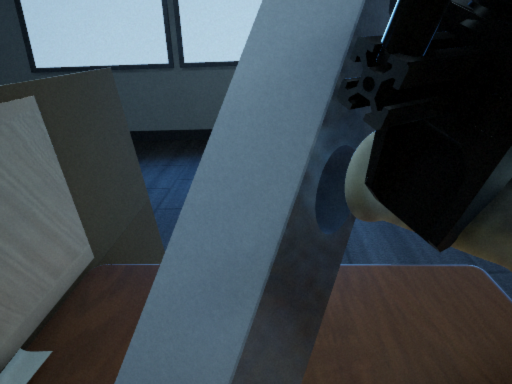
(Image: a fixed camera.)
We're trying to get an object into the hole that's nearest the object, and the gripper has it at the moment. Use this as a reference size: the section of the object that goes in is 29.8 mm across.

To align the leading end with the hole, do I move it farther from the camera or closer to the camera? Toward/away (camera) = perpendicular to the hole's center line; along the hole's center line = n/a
farther
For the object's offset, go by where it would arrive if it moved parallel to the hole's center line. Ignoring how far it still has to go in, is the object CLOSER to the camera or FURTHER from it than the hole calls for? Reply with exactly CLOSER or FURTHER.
CLOSER
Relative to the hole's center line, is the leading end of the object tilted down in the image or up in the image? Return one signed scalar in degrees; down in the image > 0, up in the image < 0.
-4
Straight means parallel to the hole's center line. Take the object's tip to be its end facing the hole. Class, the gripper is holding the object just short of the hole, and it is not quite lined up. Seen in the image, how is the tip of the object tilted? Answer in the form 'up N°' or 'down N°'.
up 4°
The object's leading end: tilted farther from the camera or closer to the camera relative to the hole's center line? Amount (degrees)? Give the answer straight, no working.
16° farther
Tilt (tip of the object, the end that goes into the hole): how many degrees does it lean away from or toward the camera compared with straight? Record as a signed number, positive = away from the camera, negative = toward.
16°
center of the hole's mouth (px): (338,190)
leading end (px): (377,175)
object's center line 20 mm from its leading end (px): (436,192)
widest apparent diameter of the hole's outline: 91 px
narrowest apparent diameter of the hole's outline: 39 px
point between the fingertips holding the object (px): (432,205)
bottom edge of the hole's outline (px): (329,234)
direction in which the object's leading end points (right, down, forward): [-0.56, -0.26, 0.79]
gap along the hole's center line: 13 mm
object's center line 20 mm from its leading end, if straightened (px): (445,188)
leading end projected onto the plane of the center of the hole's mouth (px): (340,168)
